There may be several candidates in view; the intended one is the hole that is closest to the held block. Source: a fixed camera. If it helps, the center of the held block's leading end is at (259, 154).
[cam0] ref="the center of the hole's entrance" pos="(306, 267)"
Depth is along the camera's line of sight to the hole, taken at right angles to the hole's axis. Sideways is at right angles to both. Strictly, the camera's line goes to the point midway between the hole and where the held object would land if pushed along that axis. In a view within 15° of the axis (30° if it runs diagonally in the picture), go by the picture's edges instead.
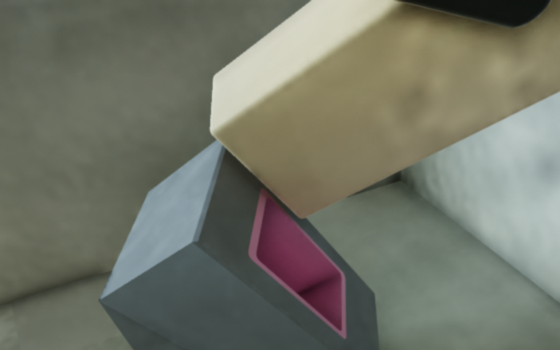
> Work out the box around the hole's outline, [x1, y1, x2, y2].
[255, 194, 342, 333]
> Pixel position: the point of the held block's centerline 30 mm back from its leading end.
(409, 58)
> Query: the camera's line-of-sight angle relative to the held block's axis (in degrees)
67°
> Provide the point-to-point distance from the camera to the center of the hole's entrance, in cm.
8.0 cm
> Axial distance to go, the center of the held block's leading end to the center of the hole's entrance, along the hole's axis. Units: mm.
2 mm
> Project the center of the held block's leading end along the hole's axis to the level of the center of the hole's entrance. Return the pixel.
(250, 161)
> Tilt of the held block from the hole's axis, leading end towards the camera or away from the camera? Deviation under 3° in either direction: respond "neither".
neither
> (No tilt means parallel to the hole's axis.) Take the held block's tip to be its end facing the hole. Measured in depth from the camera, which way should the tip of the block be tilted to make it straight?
Away from the camera
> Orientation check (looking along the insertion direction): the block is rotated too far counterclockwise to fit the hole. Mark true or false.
True
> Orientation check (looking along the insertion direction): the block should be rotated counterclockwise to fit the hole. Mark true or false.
False
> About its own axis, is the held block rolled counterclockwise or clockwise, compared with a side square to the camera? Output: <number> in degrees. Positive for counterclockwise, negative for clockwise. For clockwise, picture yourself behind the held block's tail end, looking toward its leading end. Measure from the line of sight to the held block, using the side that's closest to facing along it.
32
